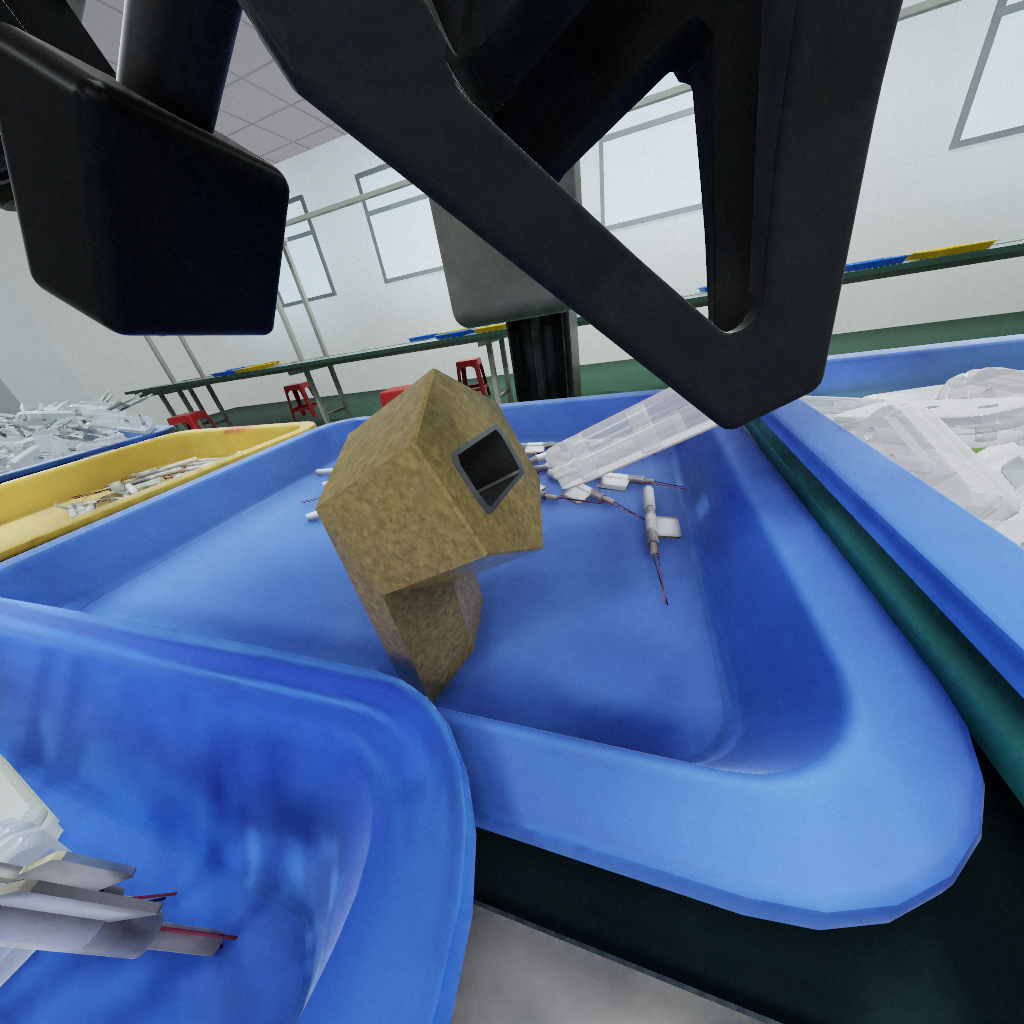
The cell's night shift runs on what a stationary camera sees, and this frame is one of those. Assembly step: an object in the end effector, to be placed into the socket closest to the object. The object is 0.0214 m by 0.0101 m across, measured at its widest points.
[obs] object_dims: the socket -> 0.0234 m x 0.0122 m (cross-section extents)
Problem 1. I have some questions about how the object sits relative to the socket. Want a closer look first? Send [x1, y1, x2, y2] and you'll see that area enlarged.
[370, 300, 740, 670]
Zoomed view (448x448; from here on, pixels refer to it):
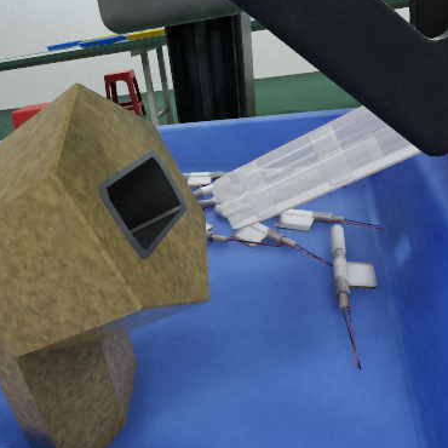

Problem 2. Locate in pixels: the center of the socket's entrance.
(149, 199)

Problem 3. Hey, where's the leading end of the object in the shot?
(222, 206)

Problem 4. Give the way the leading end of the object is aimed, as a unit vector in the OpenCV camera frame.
[-0.83, 0.36, 0.42]

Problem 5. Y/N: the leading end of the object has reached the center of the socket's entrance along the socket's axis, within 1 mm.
No

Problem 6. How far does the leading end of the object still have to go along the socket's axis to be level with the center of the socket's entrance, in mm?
8.3 mm

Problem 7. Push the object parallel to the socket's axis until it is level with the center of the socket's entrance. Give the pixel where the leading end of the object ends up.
(187, 223)

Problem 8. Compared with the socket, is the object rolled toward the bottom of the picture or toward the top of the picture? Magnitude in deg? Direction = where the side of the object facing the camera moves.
Up, 12 degrees

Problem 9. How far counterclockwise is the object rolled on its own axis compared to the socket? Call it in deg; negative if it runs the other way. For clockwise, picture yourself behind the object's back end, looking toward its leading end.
-12

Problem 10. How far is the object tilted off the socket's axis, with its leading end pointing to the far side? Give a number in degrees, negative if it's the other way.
-4

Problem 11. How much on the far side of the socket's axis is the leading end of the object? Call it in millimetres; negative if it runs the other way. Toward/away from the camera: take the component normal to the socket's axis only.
+10.7

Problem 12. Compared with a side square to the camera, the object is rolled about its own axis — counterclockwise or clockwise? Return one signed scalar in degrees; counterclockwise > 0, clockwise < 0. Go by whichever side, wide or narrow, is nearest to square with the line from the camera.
+1

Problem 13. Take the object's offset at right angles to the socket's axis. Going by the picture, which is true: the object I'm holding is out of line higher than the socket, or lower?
lower

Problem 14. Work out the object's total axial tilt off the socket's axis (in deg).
4 degrees
